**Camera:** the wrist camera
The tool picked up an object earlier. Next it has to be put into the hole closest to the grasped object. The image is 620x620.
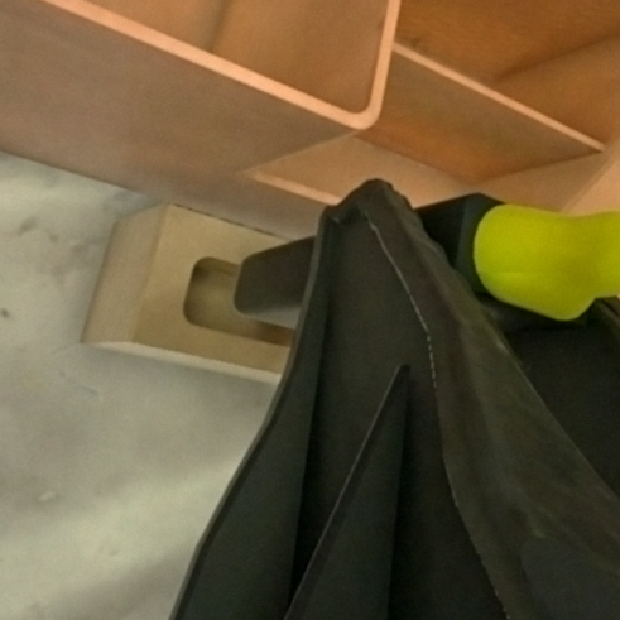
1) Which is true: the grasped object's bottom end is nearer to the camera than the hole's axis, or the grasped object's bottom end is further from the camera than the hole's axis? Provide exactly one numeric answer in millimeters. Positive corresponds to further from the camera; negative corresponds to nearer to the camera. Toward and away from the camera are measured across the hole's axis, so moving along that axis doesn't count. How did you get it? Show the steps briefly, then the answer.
Leading end at [289, 297], hole at [251, 303]
Gap along the axis ≈ 12.0 mm
Pushed straight in, it lands at [263, 300]
Its miss has a component of 12.5 px further from the camera
Scale that way ≈ 4.54 px/mm
Offset = 12.5 / 4.54 = 2.8 mm
So: 2.8
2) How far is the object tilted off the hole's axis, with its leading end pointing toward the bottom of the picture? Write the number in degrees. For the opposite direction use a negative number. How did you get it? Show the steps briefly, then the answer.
Leading end at [289, 297]
50 mm back along its center line: [435, 277]
If it were straight, that would be at [435, 281]
The difference has a component of 4.2 px toward the top of the picture
At about 6.4 px/mm, that's 4.2 / 6.4 = 0.7 mm
Its tail end leans asin(0.7 / 50) = 1° that way, so its leading end points toward the bottom of the picture
So: 1
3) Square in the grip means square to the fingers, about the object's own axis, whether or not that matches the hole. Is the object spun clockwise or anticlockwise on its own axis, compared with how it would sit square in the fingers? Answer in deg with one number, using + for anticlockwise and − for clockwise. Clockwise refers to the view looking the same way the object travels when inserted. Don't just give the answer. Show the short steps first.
Across its leading end, its midline runs from [283, 327] to [295, 269]
Square in the fingers, that would run from [283, 327] to [295, 268]
So it's rolled about 1° clockwise
So: -1
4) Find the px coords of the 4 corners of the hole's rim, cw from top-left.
[196, 252], [316, 287], [302, 351], [178, 321]
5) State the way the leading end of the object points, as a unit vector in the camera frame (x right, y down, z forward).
[-0.65, 0.11, 0.75]
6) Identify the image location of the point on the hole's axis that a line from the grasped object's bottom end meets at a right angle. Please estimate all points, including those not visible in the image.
[276, 300]
